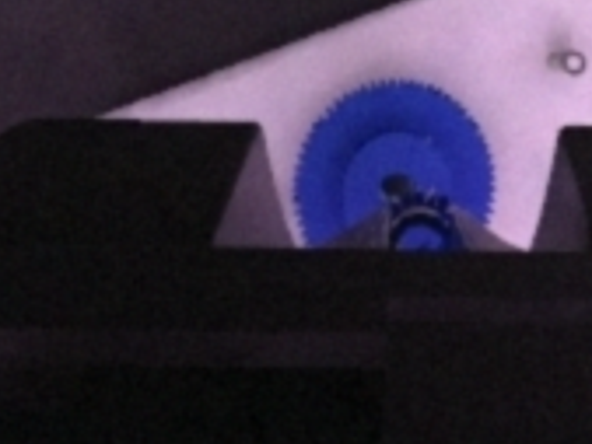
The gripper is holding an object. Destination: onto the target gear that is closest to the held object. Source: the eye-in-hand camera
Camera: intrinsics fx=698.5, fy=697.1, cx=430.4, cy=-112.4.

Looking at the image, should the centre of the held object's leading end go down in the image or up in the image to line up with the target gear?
up

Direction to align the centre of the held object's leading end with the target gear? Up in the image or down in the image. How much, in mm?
up, 3.8 mm

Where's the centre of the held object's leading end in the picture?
[419, 236]

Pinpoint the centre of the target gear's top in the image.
[397, 191]

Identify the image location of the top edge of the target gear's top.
[398, 130]

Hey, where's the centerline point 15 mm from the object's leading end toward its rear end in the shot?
[420, 247]

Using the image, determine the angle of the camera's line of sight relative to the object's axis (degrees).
9°

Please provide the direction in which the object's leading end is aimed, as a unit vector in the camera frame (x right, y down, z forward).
[-0.03, 0.31, 0.95]

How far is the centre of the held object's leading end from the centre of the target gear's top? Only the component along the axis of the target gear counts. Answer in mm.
Can't tell exactly from nearly end-on: probably 16 to 39 mm. A side view would help.

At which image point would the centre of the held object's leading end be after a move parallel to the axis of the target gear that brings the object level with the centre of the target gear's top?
[408, 205]
